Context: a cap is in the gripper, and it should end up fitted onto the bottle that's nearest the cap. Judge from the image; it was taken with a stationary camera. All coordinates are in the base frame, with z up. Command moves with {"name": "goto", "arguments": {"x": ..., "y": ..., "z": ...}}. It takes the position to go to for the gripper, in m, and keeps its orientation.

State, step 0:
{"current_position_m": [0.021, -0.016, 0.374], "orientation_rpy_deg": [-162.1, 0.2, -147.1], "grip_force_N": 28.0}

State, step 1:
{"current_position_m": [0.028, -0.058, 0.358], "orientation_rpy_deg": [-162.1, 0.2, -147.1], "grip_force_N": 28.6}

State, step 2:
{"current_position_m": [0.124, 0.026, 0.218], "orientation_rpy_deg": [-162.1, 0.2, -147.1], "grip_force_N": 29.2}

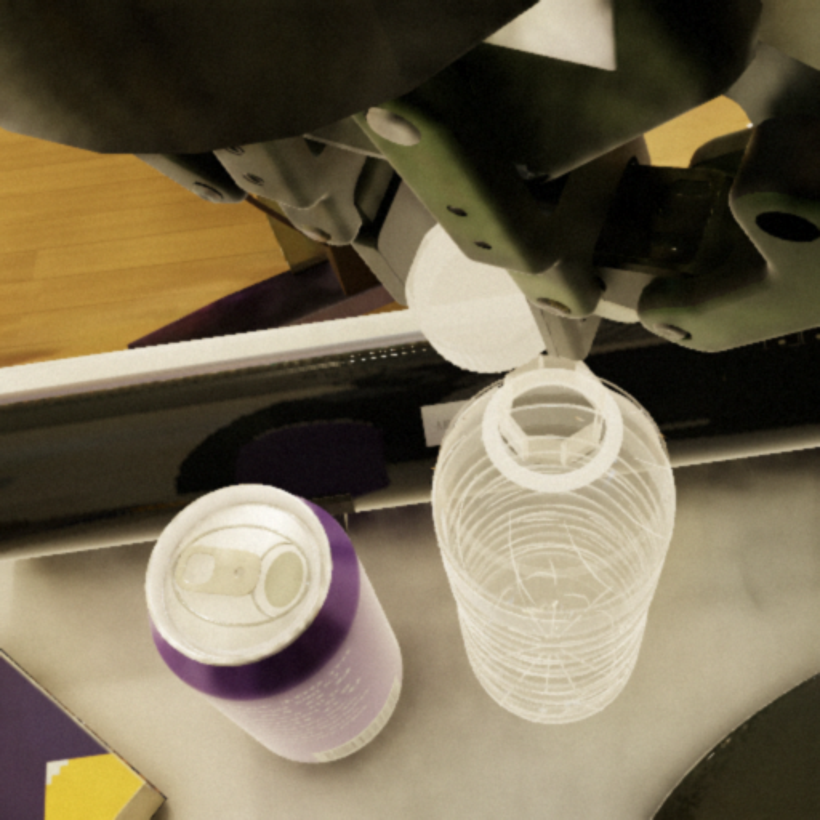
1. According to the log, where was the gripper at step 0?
[0.021, -0.016, 0.374]

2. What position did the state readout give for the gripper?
[0.124, 0.026, 0.218]

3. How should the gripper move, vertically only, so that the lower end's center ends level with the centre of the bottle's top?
{"name": "goto", "arguments": {"x": 0.124, "y": 0.026, "z": 0.188}}

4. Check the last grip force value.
29.2 N
